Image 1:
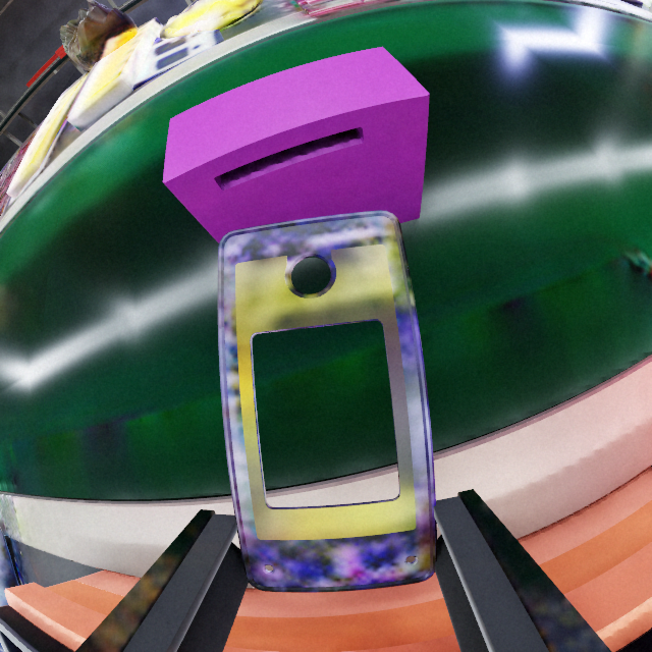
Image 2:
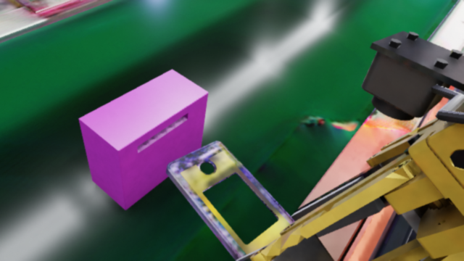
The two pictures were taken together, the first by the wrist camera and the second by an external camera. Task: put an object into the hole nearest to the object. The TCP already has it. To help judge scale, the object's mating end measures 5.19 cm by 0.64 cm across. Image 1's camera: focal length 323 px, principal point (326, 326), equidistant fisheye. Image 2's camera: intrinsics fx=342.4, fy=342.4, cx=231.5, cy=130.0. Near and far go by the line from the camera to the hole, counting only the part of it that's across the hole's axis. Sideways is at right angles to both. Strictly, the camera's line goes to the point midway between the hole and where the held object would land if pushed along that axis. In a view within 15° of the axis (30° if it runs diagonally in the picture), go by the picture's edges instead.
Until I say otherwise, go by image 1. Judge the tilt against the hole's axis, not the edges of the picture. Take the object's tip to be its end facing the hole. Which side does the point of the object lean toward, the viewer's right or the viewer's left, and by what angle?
The viewer's right, 9.5°

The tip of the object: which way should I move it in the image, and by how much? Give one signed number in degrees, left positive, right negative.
9.5°

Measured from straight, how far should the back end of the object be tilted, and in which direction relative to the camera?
6.4°, toward the camera

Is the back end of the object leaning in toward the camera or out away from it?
away

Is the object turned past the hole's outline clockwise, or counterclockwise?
clockwise

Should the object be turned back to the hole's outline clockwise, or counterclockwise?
counterclockwise

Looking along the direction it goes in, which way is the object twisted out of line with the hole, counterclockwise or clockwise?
It's twisted 5.2° clockwise out of line.
